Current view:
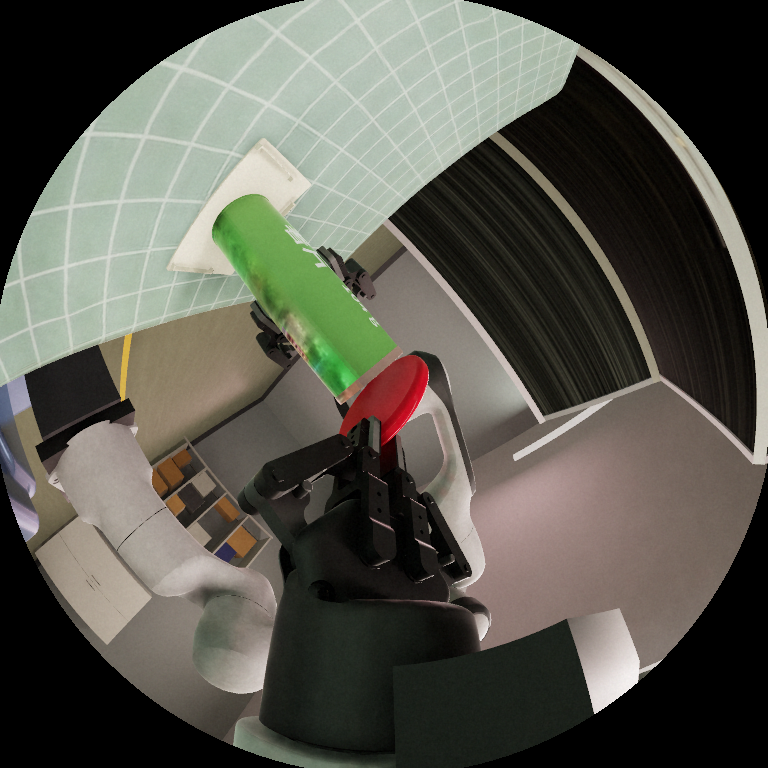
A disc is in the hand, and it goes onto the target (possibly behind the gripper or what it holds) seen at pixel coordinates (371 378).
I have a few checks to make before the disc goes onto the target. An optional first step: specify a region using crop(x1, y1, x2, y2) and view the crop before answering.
crop(280, 320, 440, 480)
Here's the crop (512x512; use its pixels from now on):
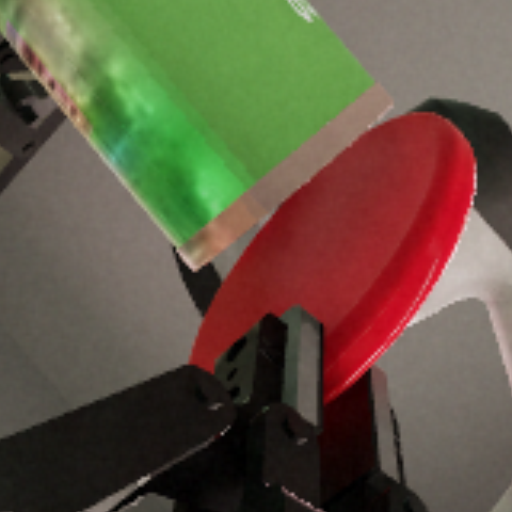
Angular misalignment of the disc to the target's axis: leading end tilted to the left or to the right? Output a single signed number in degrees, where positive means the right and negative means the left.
-9
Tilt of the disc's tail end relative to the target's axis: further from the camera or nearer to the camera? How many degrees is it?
14° further
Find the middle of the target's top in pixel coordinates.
(293, 186)
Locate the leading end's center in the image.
(304, 253)
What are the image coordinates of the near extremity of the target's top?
(299, 188)
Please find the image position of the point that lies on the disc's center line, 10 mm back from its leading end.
(332, 276)
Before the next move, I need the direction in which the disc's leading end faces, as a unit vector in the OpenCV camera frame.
[-0.72, -0.62, -0.32]
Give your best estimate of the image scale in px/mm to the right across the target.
3.9
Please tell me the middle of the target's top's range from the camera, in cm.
22.3 cm
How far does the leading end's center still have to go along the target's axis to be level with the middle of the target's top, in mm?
14.5 mm
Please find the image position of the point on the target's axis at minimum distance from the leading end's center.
(329, 229)
